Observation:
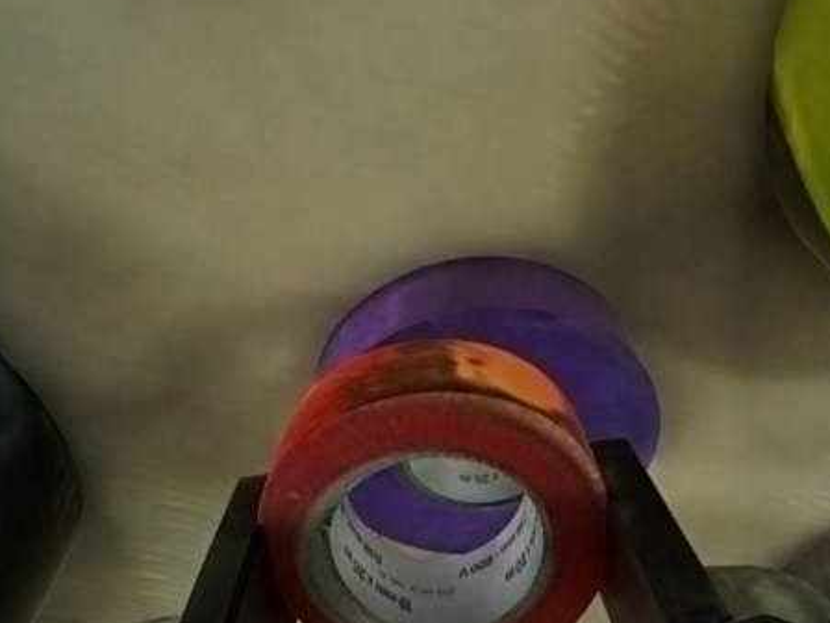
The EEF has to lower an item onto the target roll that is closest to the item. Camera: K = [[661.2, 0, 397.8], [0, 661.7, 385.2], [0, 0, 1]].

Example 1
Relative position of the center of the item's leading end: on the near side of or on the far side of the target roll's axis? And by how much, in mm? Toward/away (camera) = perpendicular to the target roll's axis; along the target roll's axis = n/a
Near side, 20 mm

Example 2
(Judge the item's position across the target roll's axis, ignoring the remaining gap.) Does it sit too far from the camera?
No.

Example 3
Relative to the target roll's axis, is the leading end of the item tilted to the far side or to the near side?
Far side

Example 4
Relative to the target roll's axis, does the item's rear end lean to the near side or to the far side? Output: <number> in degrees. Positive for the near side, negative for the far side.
13.3

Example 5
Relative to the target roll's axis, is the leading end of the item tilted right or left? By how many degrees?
Left, 0.9 deg

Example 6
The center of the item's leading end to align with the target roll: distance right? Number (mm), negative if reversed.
10

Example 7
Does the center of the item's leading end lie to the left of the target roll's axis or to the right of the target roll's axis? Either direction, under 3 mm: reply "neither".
Left
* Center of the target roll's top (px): x=485, y=454
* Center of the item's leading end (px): x=434, y=483
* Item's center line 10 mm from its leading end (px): x=436, y=521
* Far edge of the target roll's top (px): x=492, y=557
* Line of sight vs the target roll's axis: 46.7 deg
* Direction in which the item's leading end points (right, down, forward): [0.02, -0.45, 0.89]
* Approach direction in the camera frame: [0.00, -0.65, 0.76]

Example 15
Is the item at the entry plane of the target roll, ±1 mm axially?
No
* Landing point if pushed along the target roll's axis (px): x=429, y=387
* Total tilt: 13.4 deg
